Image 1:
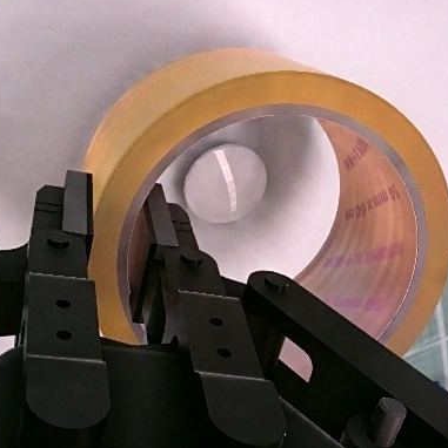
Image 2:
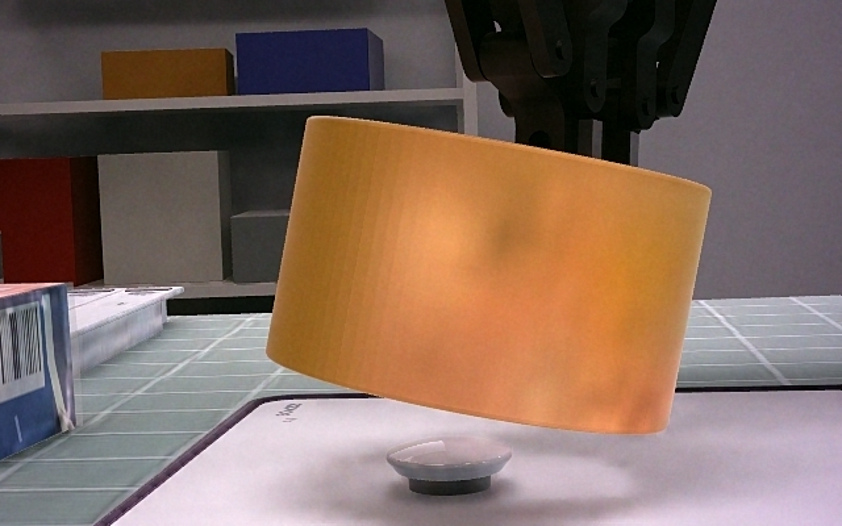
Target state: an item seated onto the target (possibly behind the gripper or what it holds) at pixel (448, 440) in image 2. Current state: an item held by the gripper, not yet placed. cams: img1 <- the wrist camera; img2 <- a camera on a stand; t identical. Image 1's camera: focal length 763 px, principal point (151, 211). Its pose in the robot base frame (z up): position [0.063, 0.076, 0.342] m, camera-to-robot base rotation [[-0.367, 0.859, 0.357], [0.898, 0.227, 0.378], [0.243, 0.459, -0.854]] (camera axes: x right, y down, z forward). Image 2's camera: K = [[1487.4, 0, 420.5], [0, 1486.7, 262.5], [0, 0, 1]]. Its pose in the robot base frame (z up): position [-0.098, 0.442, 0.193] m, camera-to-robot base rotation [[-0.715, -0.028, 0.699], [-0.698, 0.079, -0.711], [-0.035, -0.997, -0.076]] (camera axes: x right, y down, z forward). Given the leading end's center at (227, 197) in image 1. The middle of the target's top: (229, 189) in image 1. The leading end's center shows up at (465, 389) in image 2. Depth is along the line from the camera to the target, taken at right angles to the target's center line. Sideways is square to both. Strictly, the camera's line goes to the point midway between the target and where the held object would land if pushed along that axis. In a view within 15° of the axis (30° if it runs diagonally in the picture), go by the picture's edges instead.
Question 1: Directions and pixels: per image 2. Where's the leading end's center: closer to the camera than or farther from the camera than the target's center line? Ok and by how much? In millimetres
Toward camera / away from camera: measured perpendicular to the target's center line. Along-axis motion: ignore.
Farther, 3.4 mm
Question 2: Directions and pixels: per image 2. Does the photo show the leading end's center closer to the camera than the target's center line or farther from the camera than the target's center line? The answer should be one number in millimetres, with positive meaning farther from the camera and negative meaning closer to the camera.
3.4
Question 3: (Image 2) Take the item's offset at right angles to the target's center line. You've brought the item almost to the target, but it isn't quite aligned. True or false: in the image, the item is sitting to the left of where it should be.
False
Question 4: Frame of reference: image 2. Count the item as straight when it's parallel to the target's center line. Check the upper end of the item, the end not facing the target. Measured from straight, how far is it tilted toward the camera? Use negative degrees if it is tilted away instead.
-2.7°
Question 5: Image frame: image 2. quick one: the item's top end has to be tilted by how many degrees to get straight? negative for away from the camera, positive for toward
+2.7°
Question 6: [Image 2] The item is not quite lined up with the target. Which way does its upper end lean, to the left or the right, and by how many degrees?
To the right, 12.2°
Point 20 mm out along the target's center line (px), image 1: (250, 216)
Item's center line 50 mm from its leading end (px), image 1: (268, 253)
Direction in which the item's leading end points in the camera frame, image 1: [-0.12, -0.30, 0.95]
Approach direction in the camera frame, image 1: [-0.24, -0.46, 0.85]
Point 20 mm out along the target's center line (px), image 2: (445, 355)
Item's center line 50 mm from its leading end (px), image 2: (503, 179)
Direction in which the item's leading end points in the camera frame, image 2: [-0.18, 0.98, 0.03]
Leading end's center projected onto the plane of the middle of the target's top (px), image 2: (466, 437)
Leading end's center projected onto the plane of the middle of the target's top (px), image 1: (216, 182)
